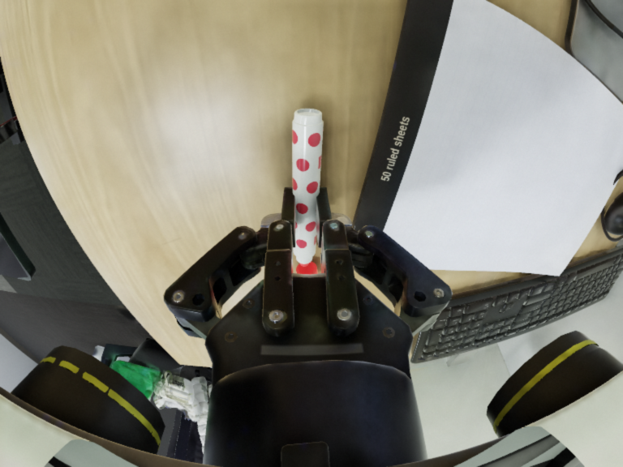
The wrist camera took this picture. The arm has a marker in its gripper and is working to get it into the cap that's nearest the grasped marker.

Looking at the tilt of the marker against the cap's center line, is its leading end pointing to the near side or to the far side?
Far side

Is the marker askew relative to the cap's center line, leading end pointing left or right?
Left

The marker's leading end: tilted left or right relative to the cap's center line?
Left

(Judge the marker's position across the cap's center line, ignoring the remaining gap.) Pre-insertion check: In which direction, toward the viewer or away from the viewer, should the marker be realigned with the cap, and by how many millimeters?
Away from the viewer, 2.7 mm

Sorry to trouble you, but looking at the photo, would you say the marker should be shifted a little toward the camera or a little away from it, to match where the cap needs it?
away
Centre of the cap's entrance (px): (306,268)
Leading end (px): (304,264)
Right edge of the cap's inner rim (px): (314,267)
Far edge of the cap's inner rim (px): (305,262)
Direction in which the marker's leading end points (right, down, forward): [-0.03, 0.75, 0.67]
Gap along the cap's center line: 8.4 mm
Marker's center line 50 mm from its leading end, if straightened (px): (293,215)
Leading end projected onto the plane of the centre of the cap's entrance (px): (305,271)
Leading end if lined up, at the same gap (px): (305,261)
